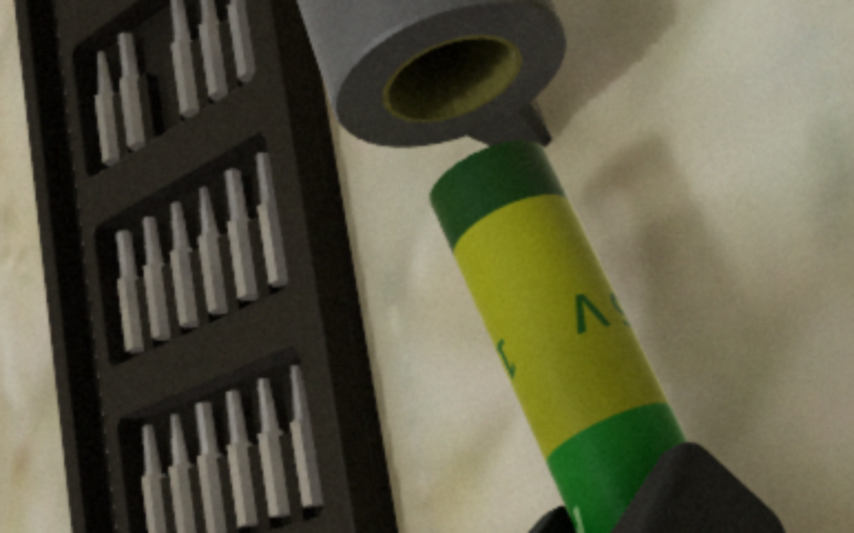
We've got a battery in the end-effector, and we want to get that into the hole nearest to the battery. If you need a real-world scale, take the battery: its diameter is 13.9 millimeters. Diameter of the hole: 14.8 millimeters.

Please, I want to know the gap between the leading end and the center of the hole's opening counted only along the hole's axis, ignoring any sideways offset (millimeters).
11

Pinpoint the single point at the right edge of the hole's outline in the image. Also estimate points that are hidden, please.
x=516, y=56

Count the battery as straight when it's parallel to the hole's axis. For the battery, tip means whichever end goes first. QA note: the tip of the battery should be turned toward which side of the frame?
Right

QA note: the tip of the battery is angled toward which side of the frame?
Left

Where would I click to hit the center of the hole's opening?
x=452, y=80

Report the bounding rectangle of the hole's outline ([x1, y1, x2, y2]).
[388, 38, 516, 119]

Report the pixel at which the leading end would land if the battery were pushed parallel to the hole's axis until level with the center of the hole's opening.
x=455, y=90

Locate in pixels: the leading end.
x=487, y=175

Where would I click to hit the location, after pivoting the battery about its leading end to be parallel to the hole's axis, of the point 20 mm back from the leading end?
x=547, y=337

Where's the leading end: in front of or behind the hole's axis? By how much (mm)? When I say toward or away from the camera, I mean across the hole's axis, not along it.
2 mm behind

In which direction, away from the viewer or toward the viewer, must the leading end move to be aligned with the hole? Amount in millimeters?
2 mm toward

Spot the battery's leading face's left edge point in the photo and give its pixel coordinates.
x=429, y=202

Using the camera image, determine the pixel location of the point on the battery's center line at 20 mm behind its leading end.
x=560, y=332

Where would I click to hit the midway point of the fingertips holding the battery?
x=659, y=512

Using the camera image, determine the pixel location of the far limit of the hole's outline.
x=464, y=111

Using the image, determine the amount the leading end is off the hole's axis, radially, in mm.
2
